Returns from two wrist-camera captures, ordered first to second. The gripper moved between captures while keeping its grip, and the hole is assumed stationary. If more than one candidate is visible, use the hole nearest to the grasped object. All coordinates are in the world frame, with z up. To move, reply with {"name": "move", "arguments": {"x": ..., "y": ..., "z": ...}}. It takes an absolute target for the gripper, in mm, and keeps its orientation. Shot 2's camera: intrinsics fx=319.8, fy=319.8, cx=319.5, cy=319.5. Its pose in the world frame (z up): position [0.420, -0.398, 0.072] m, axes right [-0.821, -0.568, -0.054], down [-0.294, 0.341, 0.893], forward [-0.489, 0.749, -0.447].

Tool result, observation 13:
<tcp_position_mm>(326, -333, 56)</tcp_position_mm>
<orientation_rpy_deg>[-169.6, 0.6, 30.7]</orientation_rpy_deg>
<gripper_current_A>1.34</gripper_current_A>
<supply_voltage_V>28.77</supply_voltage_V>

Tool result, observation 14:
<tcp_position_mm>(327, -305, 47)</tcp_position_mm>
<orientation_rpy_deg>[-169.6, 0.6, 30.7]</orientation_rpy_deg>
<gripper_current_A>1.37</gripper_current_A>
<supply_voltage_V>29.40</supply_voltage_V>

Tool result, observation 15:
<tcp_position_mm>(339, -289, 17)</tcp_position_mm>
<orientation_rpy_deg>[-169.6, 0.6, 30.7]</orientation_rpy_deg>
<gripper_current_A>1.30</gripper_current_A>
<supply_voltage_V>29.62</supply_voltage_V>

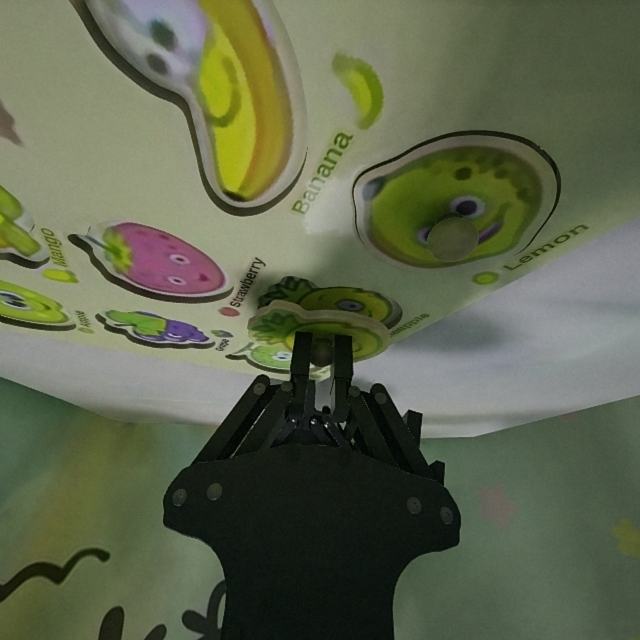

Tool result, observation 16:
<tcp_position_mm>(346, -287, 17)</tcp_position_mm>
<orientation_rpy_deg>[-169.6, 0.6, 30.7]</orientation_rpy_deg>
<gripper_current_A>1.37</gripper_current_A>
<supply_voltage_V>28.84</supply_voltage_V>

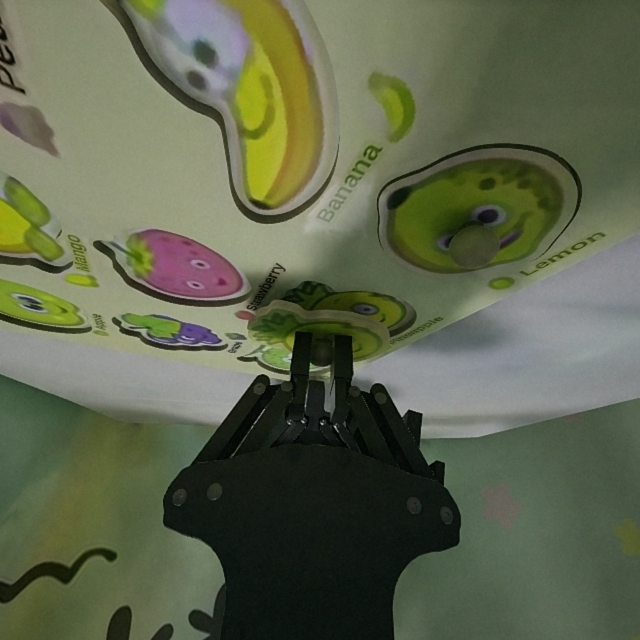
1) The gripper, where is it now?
(346, -287, 17)
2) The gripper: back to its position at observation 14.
{"name": "move", "arguments": {"x": 327, "y": -305, "z": 47}}
